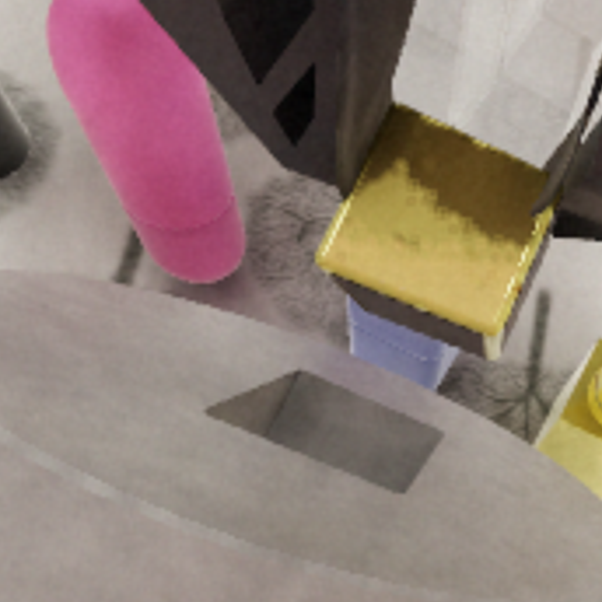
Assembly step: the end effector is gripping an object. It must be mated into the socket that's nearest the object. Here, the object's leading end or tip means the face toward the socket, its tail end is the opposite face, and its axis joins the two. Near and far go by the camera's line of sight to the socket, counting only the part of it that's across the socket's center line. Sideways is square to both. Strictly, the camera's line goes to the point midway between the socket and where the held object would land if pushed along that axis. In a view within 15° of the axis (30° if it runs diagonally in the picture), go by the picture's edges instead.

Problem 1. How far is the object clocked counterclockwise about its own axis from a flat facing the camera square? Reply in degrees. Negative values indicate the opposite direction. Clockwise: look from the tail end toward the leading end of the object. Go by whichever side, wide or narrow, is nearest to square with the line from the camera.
-7.2
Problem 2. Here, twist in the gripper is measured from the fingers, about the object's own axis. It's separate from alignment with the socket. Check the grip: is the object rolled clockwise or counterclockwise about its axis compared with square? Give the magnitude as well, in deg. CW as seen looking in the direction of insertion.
counterclockwise, 1.1°
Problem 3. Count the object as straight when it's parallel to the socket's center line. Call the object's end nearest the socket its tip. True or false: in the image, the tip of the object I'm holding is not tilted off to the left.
True
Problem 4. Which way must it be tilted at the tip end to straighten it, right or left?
left
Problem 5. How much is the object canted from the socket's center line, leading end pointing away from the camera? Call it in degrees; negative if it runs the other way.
-13.2
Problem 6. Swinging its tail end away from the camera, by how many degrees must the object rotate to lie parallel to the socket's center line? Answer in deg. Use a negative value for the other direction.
-13.2
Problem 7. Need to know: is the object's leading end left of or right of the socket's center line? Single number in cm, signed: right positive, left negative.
0.2
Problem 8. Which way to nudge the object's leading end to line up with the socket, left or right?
left
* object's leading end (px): [418, 322]
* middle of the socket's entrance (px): [345, 424]
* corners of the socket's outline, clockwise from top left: [198, 411], [300, 368], [445, 432], [403, 496]
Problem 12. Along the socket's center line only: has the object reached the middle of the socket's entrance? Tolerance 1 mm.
no
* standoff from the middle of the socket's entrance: 1.6 cm
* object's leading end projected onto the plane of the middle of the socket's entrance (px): [362, 431]
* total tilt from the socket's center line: 13.4°
